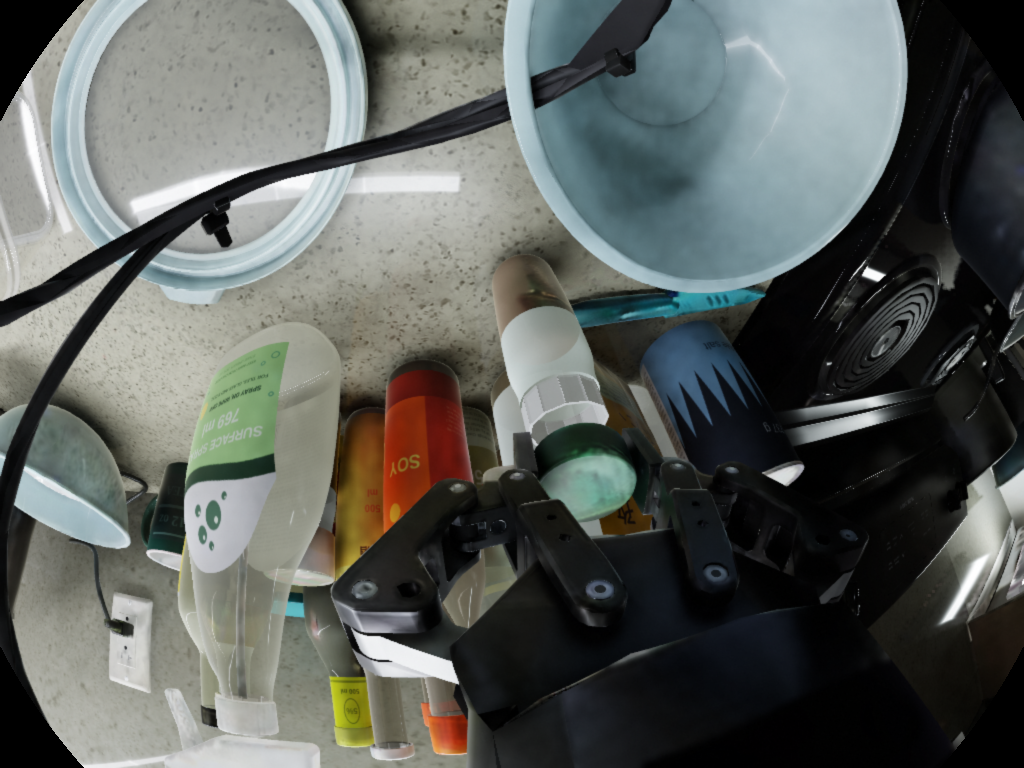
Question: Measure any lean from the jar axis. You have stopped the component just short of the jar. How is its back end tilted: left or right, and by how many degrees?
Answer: Left, 3°
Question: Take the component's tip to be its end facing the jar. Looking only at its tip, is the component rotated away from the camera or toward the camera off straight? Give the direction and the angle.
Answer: Away from the camera, 20°
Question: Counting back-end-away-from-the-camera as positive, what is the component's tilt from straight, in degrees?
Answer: -20 degrees
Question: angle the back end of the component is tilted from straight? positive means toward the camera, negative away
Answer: +20°
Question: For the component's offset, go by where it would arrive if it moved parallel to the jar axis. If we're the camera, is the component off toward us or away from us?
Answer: away from us
